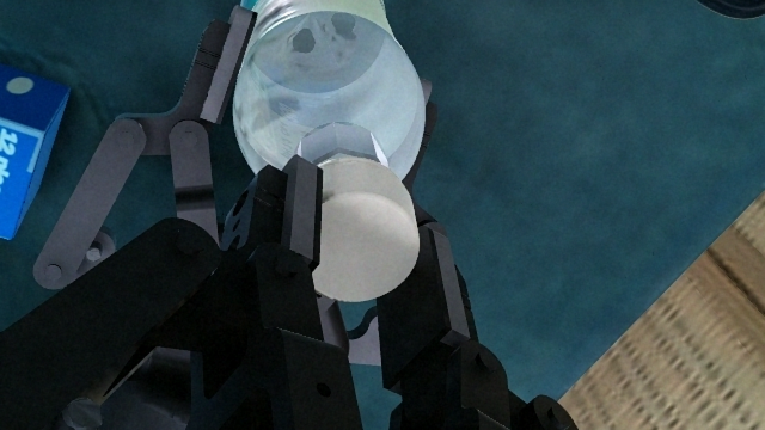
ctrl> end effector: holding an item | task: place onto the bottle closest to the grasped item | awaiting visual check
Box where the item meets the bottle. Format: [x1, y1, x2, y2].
[290, 110, 460, 280]
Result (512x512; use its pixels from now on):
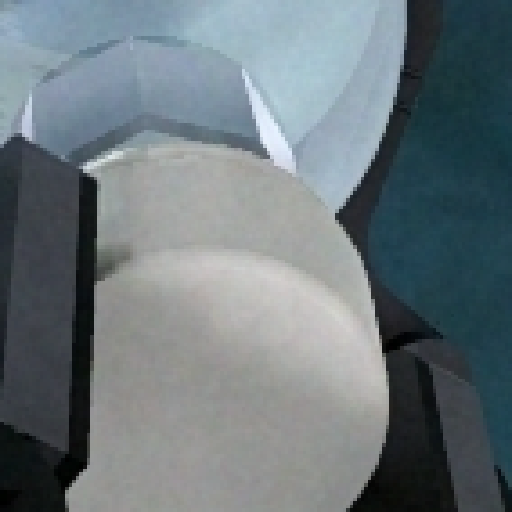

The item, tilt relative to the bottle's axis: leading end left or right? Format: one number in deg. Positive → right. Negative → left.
+1

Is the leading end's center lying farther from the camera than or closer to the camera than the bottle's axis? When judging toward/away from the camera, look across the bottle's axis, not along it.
farther

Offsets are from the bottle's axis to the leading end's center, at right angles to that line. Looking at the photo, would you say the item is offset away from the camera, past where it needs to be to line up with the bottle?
Yes

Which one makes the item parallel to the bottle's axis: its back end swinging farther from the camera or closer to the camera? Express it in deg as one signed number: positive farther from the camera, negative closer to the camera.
+1

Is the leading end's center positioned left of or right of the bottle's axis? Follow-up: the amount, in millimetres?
0.5 mm right
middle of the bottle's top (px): (162,252)
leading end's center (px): (177,302)
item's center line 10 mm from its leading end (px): (187,366)
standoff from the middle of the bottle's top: 3.0 mm
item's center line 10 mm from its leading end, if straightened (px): (190,366)
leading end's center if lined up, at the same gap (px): (165,270)
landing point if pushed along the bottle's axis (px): (174,284)
